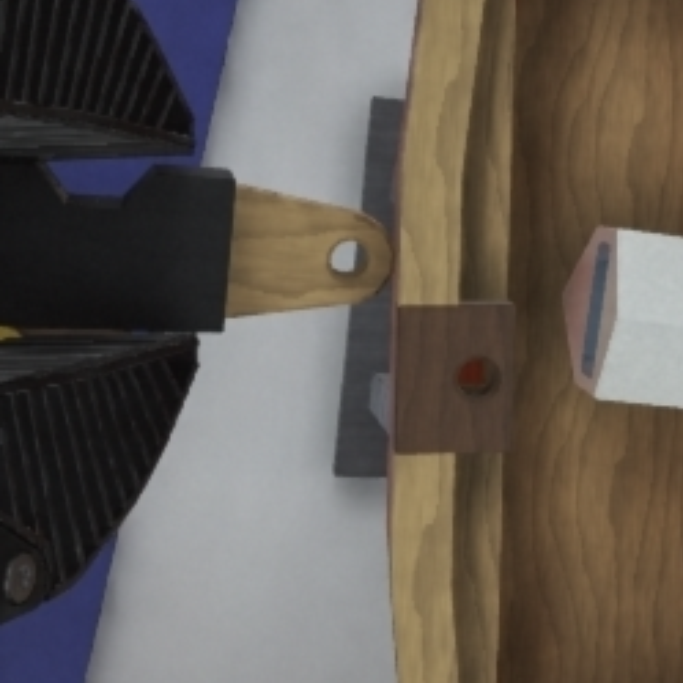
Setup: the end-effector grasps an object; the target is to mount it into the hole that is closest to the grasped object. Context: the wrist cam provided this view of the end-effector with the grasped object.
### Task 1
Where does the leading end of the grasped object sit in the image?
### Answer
[392, 258]

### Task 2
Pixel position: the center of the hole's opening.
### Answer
[595, 309]

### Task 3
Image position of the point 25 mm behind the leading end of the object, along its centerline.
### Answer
[217, 249]

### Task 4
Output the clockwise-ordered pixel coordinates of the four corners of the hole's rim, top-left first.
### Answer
[598, 253], [608, 256], [592, 366], [583, 360]

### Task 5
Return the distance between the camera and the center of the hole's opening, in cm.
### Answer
22.6 cm

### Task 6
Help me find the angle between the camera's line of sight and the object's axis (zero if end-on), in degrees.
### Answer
79°

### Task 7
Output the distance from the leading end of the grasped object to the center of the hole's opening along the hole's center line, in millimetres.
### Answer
34.8 mm

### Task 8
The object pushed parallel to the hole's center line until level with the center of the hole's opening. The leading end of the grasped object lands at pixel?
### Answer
[614, 286]

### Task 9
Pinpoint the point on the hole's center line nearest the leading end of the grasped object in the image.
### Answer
[383, 283]

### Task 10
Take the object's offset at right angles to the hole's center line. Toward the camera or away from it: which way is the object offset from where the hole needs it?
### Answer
Toward

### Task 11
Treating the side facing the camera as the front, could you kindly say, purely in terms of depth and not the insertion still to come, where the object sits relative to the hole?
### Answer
In front of it

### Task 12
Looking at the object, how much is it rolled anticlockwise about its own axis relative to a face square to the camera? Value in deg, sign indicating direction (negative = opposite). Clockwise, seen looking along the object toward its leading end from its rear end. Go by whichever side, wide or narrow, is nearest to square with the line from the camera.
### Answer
-12

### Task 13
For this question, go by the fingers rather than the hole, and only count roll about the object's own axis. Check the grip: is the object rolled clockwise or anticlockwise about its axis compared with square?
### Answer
clockwise

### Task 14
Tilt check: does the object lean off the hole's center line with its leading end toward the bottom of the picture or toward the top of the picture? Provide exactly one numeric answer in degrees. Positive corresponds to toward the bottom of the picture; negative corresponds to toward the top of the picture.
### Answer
-4

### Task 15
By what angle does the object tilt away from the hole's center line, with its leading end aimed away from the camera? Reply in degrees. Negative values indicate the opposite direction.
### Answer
7

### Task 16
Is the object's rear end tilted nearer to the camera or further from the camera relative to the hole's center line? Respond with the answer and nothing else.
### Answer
nearer

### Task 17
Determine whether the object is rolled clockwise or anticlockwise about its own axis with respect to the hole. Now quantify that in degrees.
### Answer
clockwise, 9°
